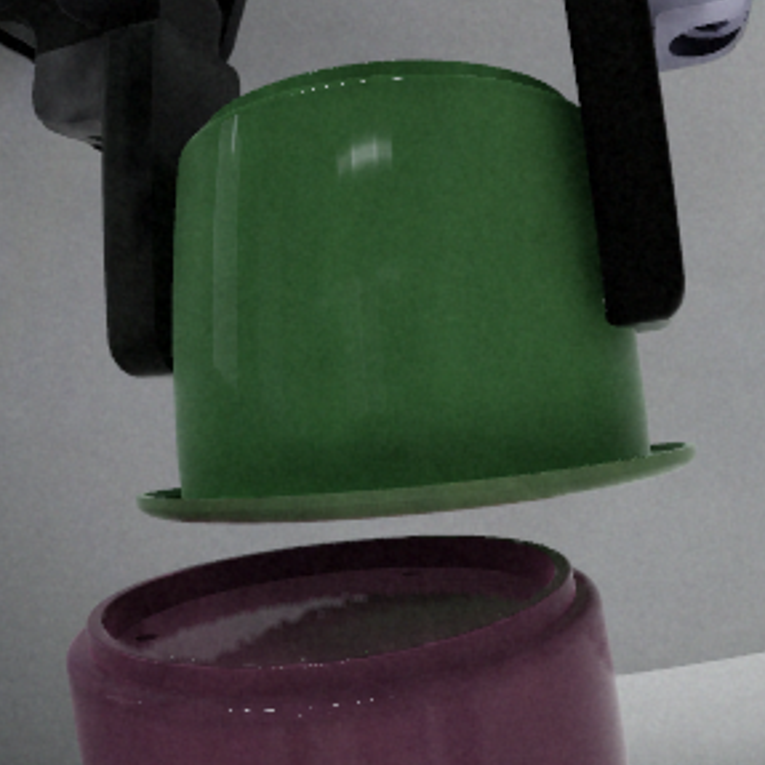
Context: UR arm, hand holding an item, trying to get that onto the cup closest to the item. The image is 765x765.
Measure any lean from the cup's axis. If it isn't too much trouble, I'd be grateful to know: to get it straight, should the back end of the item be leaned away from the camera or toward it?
Toward
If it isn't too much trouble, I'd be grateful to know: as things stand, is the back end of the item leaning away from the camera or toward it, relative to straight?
Away
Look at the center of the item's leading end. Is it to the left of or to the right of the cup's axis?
right
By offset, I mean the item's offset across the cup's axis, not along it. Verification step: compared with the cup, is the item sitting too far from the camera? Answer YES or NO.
YES
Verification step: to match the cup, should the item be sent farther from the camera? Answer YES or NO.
NO
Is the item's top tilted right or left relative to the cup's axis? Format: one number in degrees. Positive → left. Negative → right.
-1
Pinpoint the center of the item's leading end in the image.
(418, 493)
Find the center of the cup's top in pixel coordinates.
(327, 586)
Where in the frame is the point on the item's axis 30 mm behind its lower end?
(391, 199)
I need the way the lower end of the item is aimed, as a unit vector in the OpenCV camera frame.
[0.10, 0.98, -0.18]
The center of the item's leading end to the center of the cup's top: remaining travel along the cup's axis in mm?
5.7 mm
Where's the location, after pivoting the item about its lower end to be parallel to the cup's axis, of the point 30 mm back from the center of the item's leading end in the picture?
(385, 194)
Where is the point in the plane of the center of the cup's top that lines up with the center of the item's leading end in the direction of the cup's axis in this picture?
(425, 549)
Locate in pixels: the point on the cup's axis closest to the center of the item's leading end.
(318, 522)
